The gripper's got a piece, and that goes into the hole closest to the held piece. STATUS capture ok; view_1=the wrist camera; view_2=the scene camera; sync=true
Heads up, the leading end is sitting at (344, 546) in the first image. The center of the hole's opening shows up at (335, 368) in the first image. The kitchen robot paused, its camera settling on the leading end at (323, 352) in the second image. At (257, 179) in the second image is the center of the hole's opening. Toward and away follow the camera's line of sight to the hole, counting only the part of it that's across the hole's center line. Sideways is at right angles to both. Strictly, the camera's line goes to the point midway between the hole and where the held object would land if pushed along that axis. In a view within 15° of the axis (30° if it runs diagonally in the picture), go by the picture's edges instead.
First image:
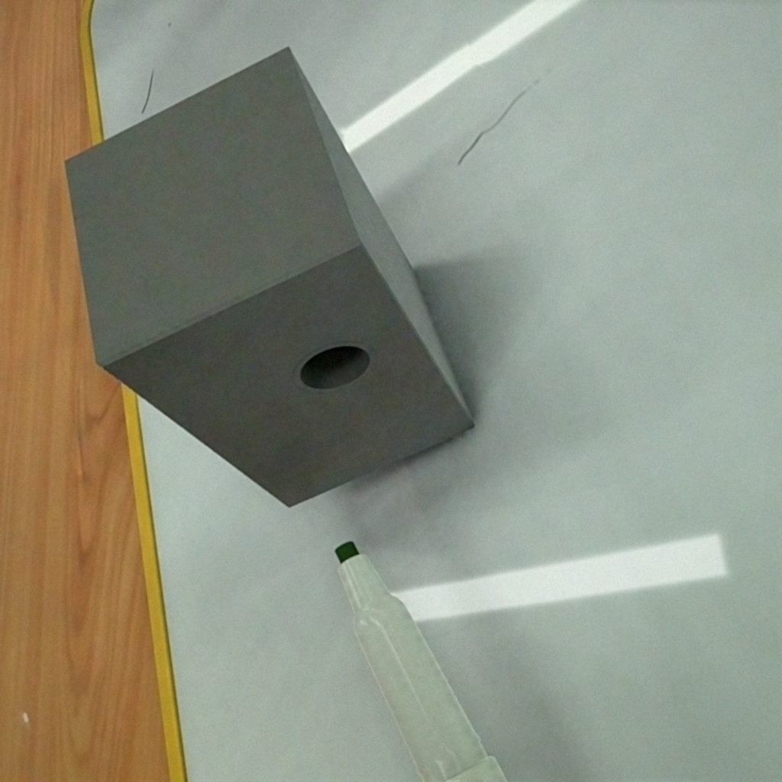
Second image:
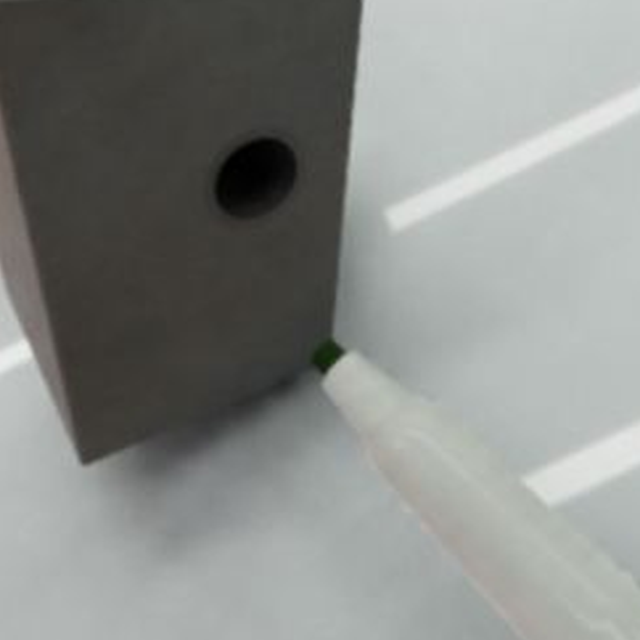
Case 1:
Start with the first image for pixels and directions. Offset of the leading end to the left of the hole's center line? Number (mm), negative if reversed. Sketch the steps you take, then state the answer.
Leading end at (344, 546), hole at (335, 368)
Gap along the axis ≈ 25.9 mm
Pushed straight in, it lands at (299, 392)
Its miss has a component of 41.4 px to the left
Scale that way ≈ 6.69 px/mm
Offset = 41.4 / 6.69 = 6.2 mm
So: 6.2

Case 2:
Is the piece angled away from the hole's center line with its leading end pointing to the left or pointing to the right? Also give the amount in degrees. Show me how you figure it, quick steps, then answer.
Leading end at (344, 546)
30 mm back along its center line: (448, 755)
If it were straight, that would be at (408, 770)
The difference has a component of 42.4 px to the right
At about 8.19 px/mm, that's 42.4 / 8.19 = 5.2 mm
Its back end leans asin(5.2 / 30) = 10° that way, so its leading end points to the left
So: Left, 10°

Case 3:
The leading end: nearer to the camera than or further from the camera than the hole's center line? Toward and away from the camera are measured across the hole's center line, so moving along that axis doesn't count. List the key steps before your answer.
The first image: leading end at (344, 546), hole at (335, 368)
The second image: leading end at (323, 352), hole at (257, 179)
Let g be the gap along the axis, d the offset away from the first image's camera, and s the offset to the right in the first image
s ≈ -6.2 mm
In the first image it looks 23.7 mm out along the axis: 0.84 g + 0.54 d + 0.01 s = 23.7
In the second image it looks -6.8 mm across the axis (right is positive): -0.78 d + 0.62 s = -6.8
Solving: g = 25.9 mm, d = 3.8 mm
So: Further
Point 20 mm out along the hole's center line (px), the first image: (372, 484)
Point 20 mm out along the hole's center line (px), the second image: (352, 274)
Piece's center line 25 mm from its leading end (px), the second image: (537, 570)
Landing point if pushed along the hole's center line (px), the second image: (203, 209)
